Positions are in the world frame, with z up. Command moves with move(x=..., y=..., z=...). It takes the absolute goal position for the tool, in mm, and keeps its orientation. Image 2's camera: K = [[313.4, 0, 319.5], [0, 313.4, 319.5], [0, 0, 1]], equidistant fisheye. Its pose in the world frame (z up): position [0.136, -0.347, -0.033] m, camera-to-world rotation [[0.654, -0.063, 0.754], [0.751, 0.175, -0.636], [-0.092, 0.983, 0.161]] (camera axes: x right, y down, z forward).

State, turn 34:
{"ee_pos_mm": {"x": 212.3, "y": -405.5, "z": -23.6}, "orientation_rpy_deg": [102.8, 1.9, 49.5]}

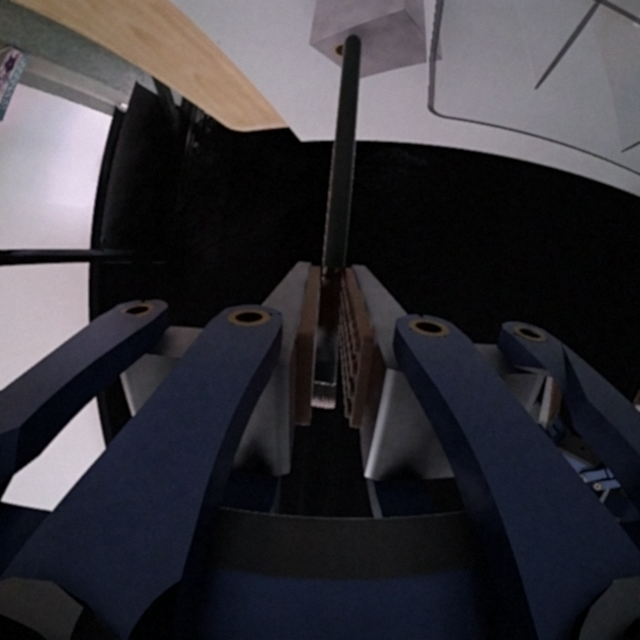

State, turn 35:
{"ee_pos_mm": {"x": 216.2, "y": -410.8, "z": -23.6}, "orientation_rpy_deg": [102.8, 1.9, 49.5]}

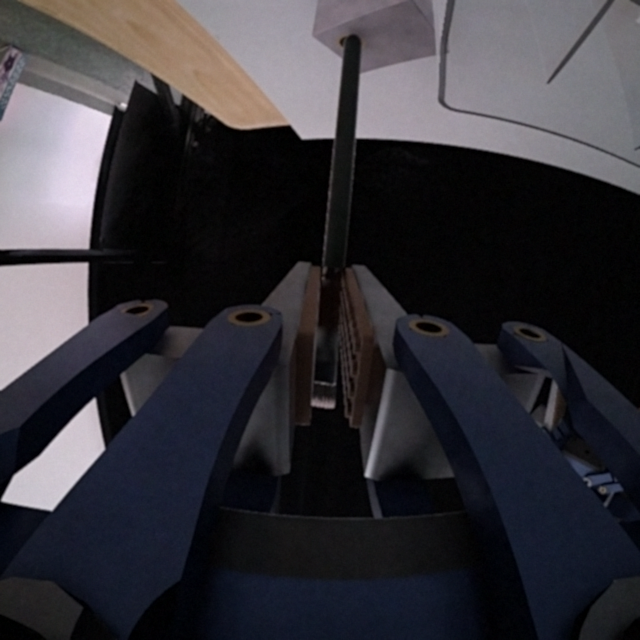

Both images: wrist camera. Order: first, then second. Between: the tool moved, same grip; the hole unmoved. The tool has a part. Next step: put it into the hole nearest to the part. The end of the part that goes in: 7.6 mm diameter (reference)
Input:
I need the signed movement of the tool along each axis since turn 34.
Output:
{"x": 3.9, "y": -5.3, "z": 0.0}
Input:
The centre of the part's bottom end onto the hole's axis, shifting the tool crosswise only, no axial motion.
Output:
move(x=221.6, y=-416.1, z=-23.6)
